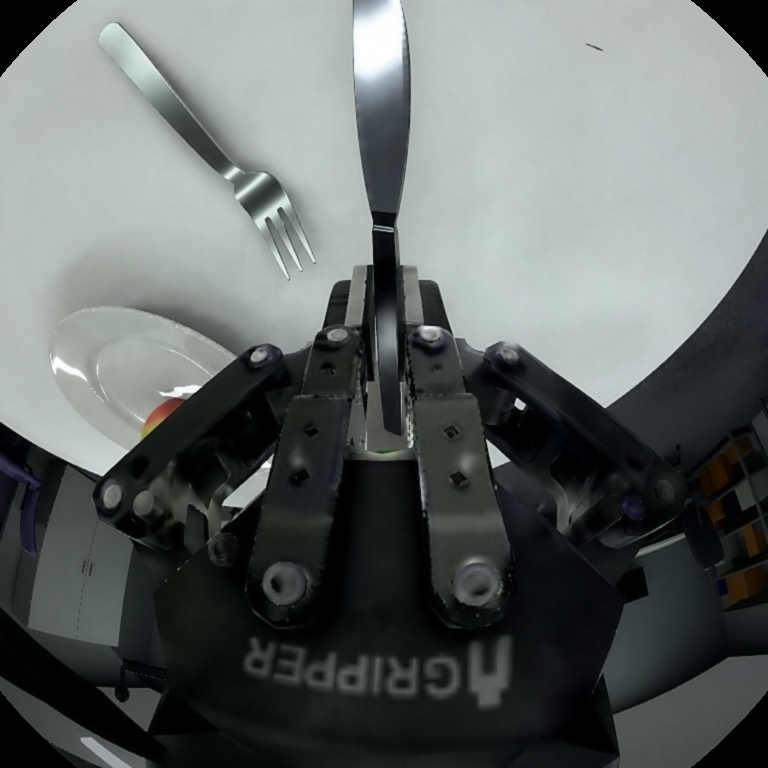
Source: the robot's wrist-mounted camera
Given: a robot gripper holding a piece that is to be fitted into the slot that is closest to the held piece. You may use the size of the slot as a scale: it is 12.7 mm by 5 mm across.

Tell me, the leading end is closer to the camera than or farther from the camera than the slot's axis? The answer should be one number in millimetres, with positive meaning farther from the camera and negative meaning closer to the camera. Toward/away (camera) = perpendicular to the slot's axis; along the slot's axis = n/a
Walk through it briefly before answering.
Leading end at (394, 431), slot at (388, 454)
Gap along the axis ≈ 27.8 mm
Pushed straight in, it lands at (394, 454)
Its miss has a component of 0.3 px closer to the camera
Scale that way ≈ 1.45 px/mm
Offset = 0.3 / 1.45 = 0.2 mm
So: -0.2

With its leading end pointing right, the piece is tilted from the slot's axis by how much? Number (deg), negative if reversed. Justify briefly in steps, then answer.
Leading end at (394, 431)
50 mm back along its center line: (392, 362)
If it were straight, that would be at (394, 369)
The difference has a component of 1.8 px left
At about 2.34 px/mm, that's 1.8 / 2.34 = 0.8 mm
Its back end leans asin(0.8 / 50) = 1° that way, so its leading end points right
So: 1

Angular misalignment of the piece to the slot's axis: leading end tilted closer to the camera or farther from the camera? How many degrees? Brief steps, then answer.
If it were straight, the piece would be seen about 31° from end-on
It's seen about 36° from end-on
Its back end leans 36 - 31 = 5° farther from the camera, so its leading end points closer to the camera
So: closer, 5°

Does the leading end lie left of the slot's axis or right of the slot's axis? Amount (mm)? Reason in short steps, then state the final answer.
Leading end at (394, 431), slot at (388, 454)
Gap along the axis ≈ 27.8 mm
Pushed straight in, it lands at (394, 454)
Its miss has a component of 6.2 px right
Scale that way ≈ 1.64 px/mm
Offset = 6.2 / 1.64 = 3.8 mm
So: right, 3.8 mm

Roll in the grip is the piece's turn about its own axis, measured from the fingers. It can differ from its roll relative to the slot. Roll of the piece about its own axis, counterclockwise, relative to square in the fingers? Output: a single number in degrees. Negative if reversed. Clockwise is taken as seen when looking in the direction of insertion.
-28

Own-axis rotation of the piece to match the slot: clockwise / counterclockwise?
counterclockwise

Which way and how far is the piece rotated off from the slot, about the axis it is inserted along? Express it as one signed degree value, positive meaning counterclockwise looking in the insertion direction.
-29°

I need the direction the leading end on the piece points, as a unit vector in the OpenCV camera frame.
[0.04, 0.69, 0.72]
